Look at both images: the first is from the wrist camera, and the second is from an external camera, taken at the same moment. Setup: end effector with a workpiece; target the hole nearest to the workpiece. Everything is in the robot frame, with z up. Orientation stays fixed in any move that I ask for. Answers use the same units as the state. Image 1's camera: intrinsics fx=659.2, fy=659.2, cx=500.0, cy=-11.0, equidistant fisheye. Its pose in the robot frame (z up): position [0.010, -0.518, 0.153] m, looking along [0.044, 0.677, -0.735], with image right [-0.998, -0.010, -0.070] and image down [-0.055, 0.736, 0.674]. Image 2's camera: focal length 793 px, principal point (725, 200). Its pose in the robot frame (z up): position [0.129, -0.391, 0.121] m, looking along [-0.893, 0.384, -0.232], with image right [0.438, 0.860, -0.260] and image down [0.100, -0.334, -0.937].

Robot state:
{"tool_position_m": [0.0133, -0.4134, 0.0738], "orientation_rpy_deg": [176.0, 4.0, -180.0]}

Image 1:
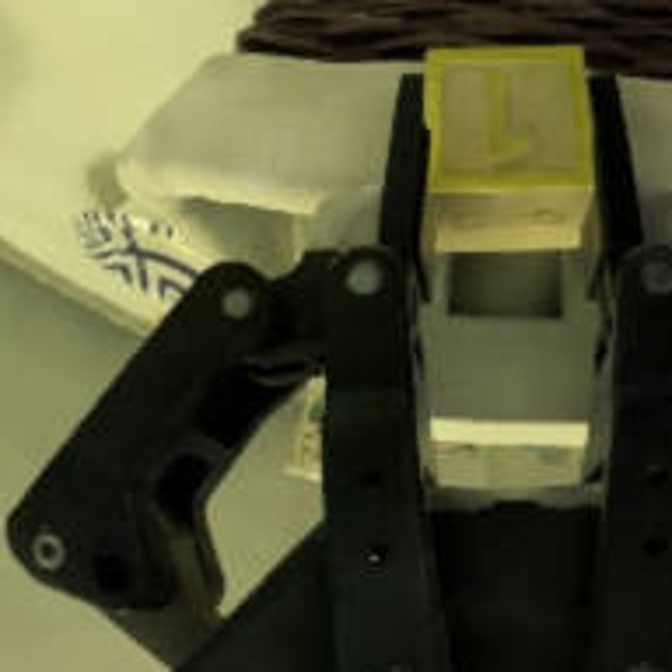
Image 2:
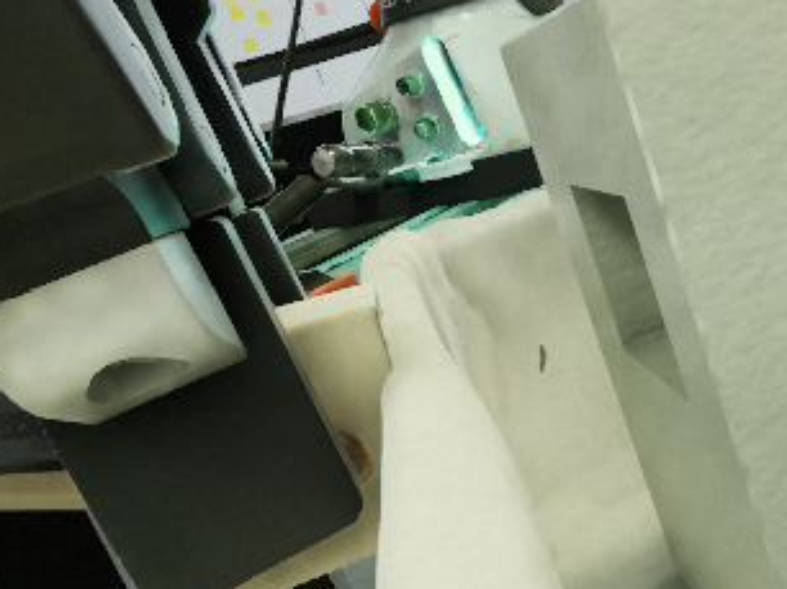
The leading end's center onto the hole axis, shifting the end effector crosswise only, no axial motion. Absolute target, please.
[0.0114, -0.4134, 0.0756]
